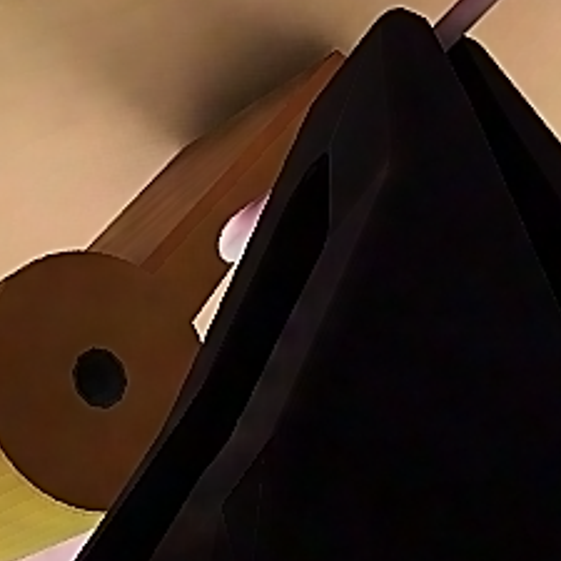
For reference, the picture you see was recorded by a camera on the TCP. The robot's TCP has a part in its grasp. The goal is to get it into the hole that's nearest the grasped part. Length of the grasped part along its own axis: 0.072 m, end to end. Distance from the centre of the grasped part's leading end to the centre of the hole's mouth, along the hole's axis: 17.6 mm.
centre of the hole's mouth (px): [100, 377]
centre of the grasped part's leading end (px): [228, 254]
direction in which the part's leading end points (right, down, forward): [-0.54, 0.53, 0.65]
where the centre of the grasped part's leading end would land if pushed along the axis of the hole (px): [131, 307]
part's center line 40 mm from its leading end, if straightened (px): [503, 101]

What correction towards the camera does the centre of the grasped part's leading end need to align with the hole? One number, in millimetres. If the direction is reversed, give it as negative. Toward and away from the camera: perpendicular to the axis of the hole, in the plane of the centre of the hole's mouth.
7

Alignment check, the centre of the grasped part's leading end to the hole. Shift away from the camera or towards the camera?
towards

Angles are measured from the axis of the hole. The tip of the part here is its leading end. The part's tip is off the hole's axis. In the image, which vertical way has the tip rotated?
Down

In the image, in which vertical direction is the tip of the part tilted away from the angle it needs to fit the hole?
Down

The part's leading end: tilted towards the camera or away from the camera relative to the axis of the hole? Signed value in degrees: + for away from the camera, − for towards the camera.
3
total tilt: 11°
